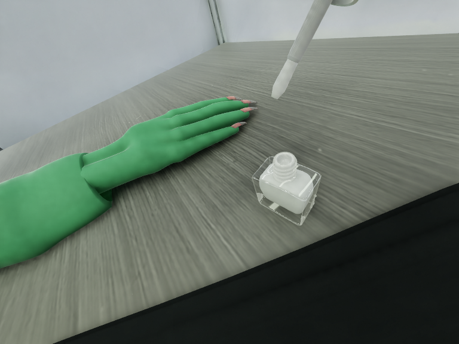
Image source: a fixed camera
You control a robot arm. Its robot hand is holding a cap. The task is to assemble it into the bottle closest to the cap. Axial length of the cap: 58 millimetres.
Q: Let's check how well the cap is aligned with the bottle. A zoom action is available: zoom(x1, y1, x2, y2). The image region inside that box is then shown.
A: zoom(130, 0, 380, 250)
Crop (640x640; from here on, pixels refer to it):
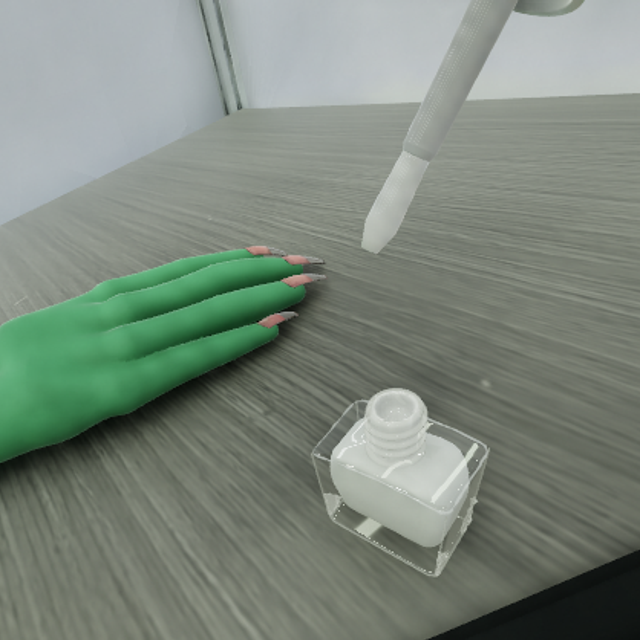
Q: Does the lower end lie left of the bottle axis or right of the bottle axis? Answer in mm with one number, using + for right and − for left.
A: -3
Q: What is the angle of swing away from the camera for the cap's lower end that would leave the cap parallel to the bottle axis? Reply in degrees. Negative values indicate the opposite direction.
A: 17
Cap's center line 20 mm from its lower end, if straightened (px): (359, 61)
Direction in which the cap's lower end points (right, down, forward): [-0.34, 0.74, 0.59]
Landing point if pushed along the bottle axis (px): (377, 408)
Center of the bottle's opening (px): (394, 405)
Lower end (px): (369, 249)
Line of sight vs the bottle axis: 45°
